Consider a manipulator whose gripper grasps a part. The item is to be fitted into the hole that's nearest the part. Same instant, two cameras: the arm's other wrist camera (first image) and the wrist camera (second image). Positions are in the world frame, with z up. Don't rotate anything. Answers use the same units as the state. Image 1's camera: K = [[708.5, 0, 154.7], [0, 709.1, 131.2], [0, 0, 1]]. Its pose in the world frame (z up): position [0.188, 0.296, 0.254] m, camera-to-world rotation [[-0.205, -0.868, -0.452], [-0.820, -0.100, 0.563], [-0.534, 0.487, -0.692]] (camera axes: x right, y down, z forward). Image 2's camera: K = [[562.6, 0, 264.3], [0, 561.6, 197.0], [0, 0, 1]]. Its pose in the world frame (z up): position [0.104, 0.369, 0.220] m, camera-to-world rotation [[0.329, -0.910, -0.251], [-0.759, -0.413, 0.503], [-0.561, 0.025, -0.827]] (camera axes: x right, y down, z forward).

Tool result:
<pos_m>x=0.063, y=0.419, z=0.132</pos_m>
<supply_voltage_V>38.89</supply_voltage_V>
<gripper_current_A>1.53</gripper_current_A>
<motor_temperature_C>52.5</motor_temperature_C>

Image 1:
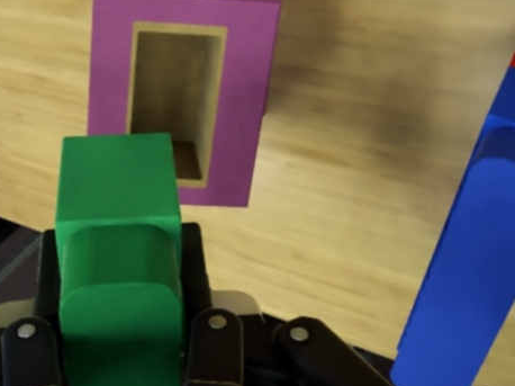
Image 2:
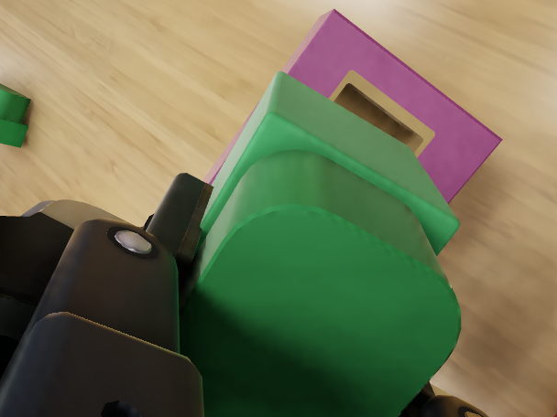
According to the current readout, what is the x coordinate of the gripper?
0.063 m
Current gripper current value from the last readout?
1.53 A
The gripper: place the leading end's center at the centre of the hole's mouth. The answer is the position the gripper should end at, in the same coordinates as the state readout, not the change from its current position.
x=0.063, y=0.443, z=0.062
